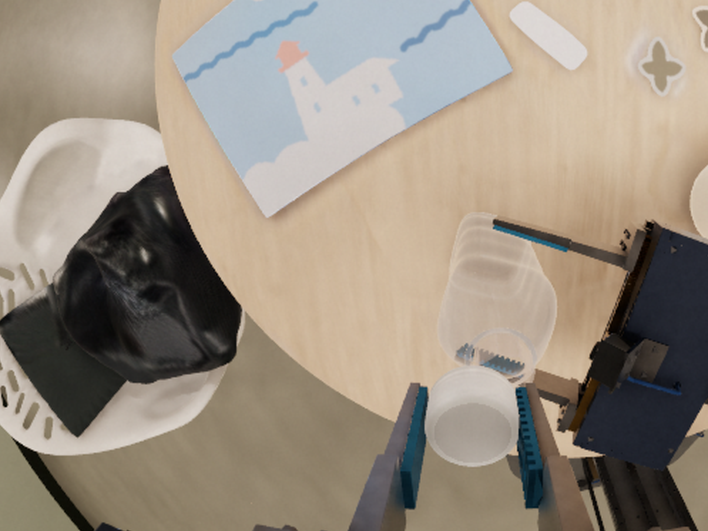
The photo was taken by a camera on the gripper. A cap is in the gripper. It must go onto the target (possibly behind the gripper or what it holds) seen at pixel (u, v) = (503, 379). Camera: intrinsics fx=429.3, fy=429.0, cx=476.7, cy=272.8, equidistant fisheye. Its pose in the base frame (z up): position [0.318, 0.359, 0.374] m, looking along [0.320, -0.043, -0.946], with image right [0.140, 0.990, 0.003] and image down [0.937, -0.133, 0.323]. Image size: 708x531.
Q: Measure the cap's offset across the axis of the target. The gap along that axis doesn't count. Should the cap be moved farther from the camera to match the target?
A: Yes
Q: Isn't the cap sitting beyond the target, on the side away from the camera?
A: No
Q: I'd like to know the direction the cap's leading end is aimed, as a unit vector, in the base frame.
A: [0.04, -0.01, -1.00]
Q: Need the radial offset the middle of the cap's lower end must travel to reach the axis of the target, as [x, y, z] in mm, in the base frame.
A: [6.4, 12.2, 0.0]
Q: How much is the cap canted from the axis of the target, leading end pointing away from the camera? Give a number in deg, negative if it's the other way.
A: 2
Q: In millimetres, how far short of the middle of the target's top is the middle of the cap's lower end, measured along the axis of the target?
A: 21 mm
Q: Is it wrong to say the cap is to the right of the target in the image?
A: Yes
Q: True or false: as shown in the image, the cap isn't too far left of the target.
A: False
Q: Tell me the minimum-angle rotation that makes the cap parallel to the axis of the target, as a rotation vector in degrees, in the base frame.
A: [1, 2, 0]
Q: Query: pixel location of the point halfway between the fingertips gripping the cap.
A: [472, 403]
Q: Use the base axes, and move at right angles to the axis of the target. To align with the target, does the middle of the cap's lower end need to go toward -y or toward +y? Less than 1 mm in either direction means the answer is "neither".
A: +y
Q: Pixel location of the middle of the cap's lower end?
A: [472, 399]
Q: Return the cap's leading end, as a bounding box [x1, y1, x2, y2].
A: [431, 363, 514, 431]
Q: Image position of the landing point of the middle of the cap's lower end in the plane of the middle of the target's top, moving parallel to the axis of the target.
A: [473, 370]
